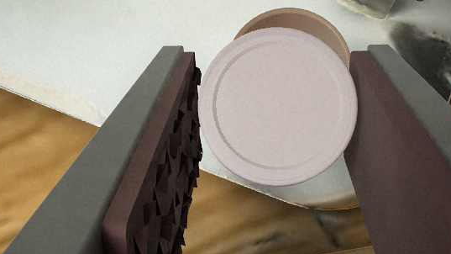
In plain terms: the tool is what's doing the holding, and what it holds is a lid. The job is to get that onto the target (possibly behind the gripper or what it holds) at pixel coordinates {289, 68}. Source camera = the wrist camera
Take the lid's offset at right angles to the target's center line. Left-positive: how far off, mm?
2.5 mm
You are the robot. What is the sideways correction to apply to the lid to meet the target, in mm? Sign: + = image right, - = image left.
+2.5 mm
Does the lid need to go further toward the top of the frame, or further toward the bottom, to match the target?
Further toward the top
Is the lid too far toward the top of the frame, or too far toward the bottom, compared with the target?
Too far toward the bottom
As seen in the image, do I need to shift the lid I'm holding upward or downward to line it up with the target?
upward
